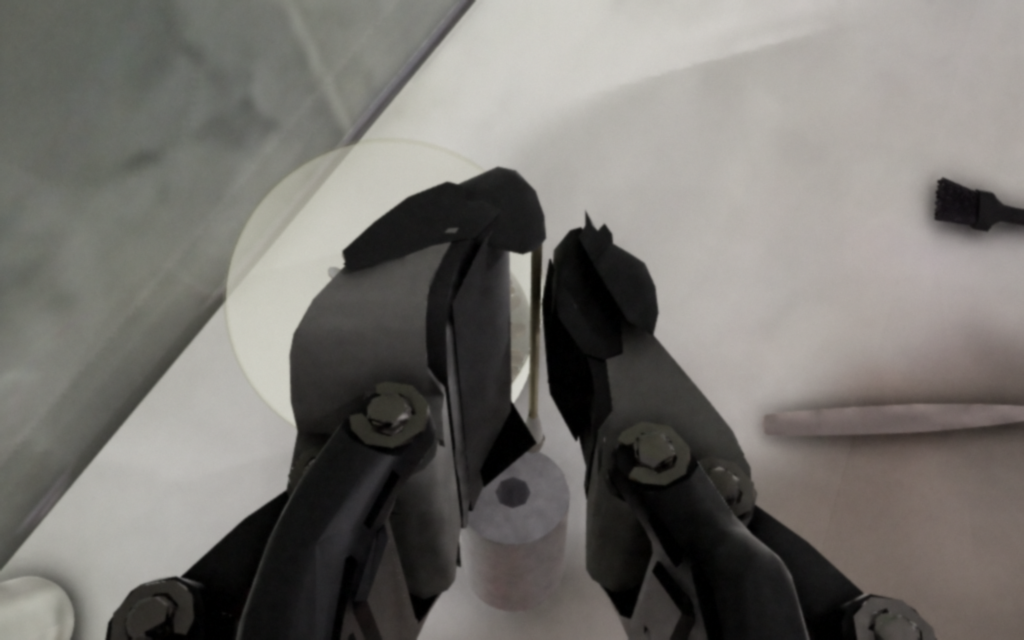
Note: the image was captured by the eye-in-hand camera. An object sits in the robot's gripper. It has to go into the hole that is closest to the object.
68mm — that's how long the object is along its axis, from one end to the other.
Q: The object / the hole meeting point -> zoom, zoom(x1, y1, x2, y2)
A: zoom(420, 350, 620, 550)
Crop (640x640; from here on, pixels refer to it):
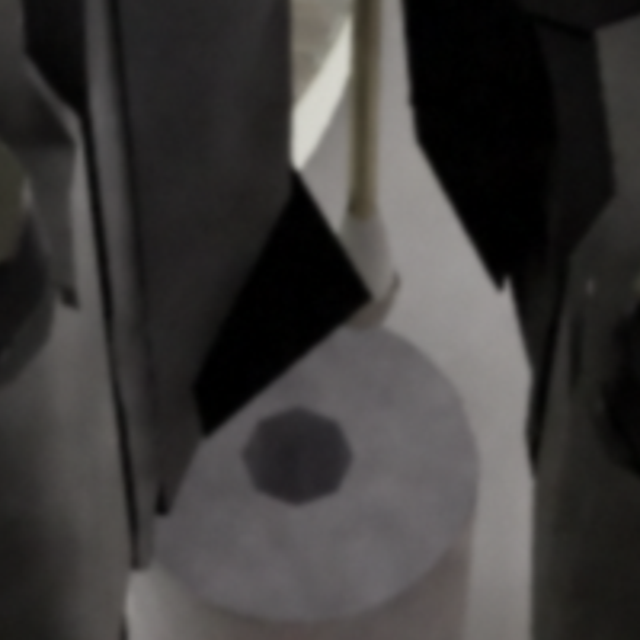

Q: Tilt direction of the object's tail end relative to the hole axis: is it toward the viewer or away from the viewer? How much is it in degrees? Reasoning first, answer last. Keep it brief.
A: If it were straight, the object would be seen about 35° from end-on
It's seen about 36° from end-on
Its tail end leans 36 - 35 = 1° away from the viewer, so its leading end points toward the viewer
Answer: away, 1°

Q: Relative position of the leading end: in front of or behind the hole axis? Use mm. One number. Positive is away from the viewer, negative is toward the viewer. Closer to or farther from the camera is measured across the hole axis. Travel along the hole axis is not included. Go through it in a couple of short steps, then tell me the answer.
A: Leading end at [360, 317], hole at [297, 455]
Gap along the axis ≈ 11.8 mm
Pushed straight in, it lands at [358, 404]
Its miss has a component of 51.7 px away from the viewer
Scale that way ≈ 11.18 px/mm
Offset = 51.7 / 11.18 = 4.6 mm
Answer: 4.6

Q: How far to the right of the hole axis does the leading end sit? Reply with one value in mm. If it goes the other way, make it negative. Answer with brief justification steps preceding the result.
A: Leading end at [360, 317], hole at [297, 455]
Gap along the axis ≈ 11.8 mm
Pushed straight in, it lands at [358, 404]
Its miss has a component of 60.7 px to the right
Scale that way ≈ 12.86 px/mm
Offset = 60.7 / 12.86 = 4.7 mm
Answer: 4.7
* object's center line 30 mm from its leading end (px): [366, 46]
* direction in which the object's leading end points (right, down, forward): [0.01, 0.72, 0.70]
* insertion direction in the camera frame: [0.01, 0.71, 0.71]
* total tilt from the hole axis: 1°
